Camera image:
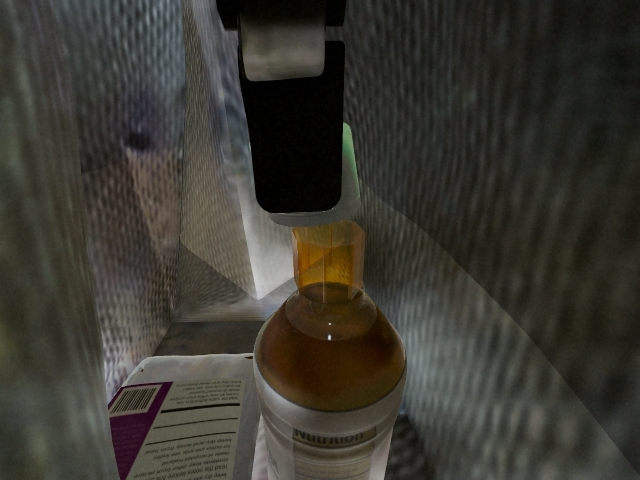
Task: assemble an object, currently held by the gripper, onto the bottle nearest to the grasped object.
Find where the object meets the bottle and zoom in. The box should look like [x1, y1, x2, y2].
[200, 150, 380, 330]
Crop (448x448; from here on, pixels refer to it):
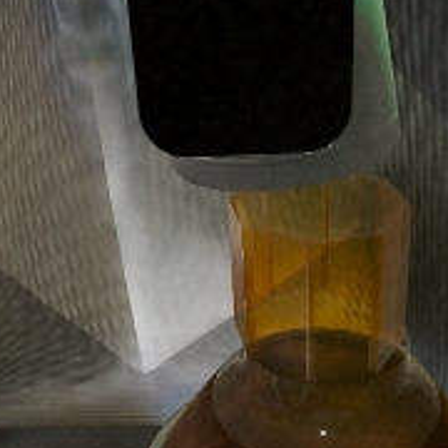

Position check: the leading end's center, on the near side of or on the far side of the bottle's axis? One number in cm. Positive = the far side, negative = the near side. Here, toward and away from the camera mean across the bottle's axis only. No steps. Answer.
+0.02

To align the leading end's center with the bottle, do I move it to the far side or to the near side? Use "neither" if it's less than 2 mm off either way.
neither

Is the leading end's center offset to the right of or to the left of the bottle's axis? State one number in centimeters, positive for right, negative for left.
-0.45

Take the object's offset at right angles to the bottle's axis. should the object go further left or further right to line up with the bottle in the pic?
further right

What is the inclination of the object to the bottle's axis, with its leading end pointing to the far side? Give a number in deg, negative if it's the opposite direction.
+1

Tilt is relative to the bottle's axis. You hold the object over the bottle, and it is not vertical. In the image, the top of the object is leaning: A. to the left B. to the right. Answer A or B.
A

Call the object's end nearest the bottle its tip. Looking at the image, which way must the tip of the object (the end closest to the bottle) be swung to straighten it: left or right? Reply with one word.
left
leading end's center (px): [284, 144]
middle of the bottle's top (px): [318, 200]
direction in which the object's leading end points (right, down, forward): [0.14, 0.88, 0.46]
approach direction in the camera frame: [0.01, 0.89, 0.46]
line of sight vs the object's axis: 69°
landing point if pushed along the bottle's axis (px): [285, 200]
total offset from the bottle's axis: 0.45 cm
